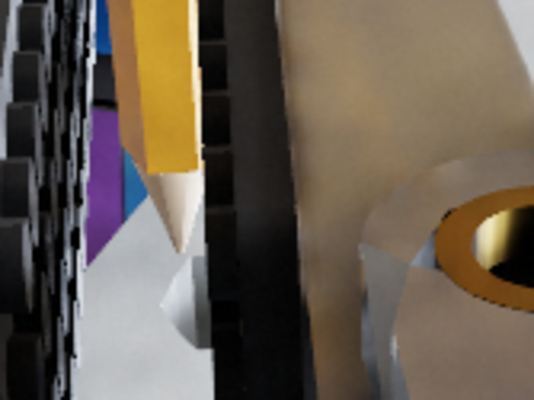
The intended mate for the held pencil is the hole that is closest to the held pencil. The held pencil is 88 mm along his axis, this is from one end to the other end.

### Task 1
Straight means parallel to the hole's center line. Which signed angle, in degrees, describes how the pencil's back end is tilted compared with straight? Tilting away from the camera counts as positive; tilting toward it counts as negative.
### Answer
+7°

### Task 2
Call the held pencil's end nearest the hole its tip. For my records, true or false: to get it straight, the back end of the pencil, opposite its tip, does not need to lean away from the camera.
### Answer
True

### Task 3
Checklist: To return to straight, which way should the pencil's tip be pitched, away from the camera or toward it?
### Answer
The tip should be pitched 7° away from the camera.

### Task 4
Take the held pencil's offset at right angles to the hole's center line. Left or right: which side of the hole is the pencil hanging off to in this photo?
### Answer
left

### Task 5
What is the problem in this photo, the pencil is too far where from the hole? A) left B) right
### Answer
A

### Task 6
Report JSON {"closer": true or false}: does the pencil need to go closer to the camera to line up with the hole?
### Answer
{"closer": true}

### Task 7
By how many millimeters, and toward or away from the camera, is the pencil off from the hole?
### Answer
4 mm away from the camera.
